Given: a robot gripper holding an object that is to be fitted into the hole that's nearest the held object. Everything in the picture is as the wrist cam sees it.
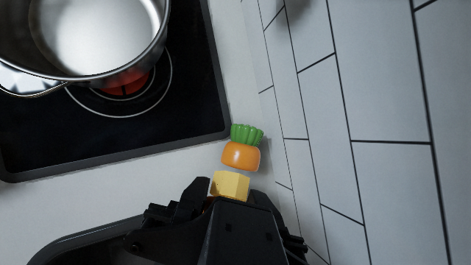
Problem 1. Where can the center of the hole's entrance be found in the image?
(238, 167)

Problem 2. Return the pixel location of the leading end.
(232, 176)

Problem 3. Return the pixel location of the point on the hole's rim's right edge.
(254, 170)

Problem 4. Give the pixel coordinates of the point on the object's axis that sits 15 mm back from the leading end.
(228, 194)

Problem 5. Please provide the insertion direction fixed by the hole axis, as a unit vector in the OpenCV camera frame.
[0.23, -0.97, 0.06]

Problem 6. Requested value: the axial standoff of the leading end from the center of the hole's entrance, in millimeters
6.2 mm

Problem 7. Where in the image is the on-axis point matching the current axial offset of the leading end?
(236, 173)

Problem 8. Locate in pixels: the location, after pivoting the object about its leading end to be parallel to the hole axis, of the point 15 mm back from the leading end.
(228, 193)

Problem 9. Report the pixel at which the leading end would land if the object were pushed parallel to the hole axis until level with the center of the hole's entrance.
(234, 168)

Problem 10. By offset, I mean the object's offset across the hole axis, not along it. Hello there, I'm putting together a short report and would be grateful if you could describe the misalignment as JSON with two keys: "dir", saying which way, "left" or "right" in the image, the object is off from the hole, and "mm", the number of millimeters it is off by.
{"dir": "left", "mm": 3.4}

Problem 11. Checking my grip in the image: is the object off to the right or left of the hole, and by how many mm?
Left, 3.4 mm

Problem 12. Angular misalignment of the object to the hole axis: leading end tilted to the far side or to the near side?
Far side

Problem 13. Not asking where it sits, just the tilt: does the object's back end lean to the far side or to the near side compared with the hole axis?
Near side

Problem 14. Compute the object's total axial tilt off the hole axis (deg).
21.0°
